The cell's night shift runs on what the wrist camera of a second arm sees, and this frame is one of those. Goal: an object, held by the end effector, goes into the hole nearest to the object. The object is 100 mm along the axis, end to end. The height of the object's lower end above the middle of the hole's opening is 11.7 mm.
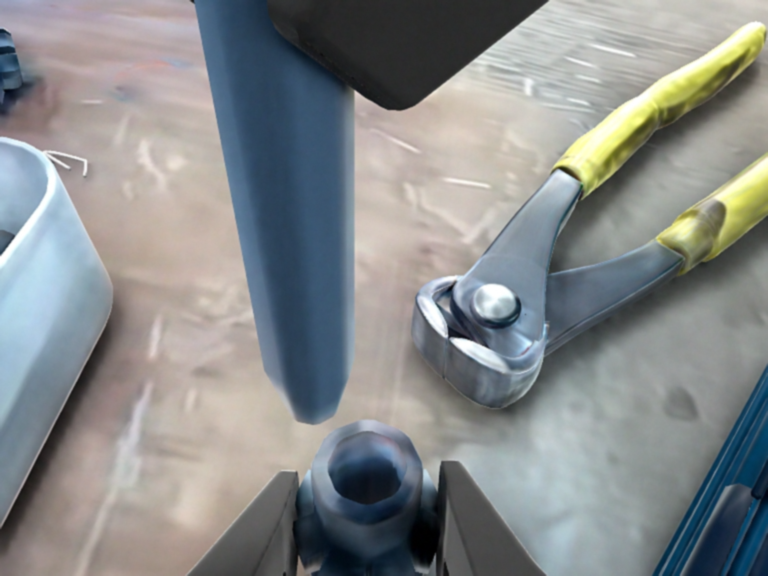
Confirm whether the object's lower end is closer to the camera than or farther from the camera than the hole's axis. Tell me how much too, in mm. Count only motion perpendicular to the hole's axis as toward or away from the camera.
3.7 mm farther

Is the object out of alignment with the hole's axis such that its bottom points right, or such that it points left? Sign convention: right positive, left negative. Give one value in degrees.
0

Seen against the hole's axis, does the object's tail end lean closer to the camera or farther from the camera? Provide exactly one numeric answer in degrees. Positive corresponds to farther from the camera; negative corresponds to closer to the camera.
+1
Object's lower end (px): (312, 400)
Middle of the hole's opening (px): (367, 466)
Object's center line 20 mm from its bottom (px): (303, 298)
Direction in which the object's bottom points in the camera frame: [-0.02, 0.64, 0.77]
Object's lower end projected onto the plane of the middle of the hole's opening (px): (317, 444)
